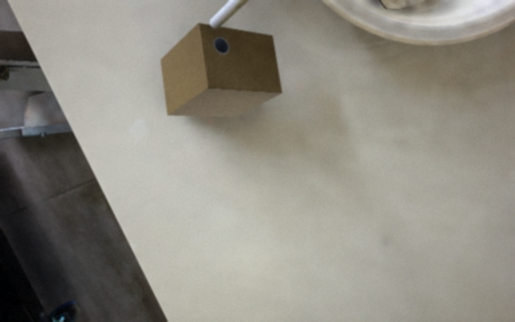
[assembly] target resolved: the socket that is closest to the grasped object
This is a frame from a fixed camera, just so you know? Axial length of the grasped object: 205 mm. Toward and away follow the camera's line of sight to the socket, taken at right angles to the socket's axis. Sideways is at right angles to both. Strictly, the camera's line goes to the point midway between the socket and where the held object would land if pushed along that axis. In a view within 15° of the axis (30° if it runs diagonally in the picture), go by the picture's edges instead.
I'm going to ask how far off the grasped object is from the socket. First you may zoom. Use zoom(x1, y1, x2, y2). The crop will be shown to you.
zoom(150, 0, 260, 110)
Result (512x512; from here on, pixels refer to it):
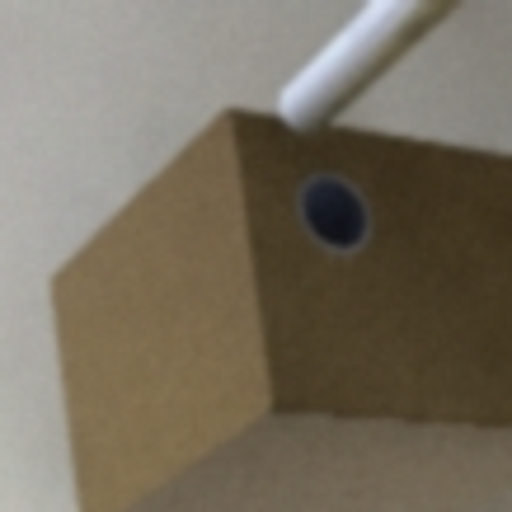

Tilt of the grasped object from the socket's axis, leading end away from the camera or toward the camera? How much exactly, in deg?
away, 4 degrees

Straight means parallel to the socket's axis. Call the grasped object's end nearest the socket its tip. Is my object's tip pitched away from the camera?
Yes.

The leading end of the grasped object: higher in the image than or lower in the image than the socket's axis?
higher
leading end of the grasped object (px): [303, 110]
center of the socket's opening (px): [334, 213]
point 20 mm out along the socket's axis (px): [463, 109]
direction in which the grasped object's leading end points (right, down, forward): [-0.54, 0.16, 0.83]
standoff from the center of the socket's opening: 4.9 mm
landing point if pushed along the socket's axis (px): [274, 136]
